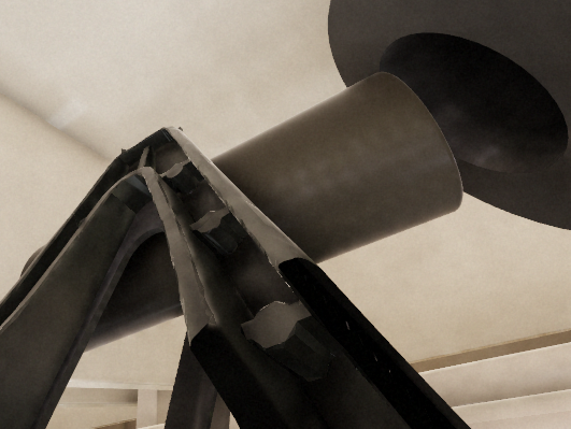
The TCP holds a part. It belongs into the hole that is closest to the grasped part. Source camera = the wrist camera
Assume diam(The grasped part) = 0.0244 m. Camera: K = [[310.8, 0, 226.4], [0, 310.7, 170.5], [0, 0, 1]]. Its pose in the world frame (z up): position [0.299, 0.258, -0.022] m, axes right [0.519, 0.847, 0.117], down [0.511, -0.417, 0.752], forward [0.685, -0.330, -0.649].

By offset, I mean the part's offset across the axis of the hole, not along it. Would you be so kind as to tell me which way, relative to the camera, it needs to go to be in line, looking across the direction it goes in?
Toward the camera
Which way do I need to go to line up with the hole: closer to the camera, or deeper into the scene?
Closer to the camera.
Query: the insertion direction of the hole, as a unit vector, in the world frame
[0.00, 0.91, -0.41]
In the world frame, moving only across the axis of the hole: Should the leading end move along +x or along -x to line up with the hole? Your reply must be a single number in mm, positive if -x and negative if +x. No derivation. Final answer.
2
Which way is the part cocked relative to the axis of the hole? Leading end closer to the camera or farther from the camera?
closer
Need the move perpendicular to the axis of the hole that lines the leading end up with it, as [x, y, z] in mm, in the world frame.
[-2.2, 0.7, 1.7]
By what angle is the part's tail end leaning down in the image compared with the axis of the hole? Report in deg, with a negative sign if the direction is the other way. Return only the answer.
-20
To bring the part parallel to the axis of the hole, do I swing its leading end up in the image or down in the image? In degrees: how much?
up, 20°
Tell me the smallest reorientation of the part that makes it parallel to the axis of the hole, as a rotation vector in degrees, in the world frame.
[-20, 1, 3]
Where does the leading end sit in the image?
(413, 139)
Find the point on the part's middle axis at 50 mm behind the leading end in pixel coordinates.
(159, 254)
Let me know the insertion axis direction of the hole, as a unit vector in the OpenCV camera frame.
[0.73, -0.69, -0.04]
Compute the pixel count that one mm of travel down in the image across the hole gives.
7.2
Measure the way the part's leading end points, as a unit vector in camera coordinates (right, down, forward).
[0.87, -0.43, -0.25]
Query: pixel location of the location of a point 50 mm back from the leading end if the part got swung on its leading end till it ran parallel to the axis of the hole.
(188, 347)
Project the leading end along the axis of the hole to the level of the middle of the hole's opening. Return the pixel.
(442, 112)
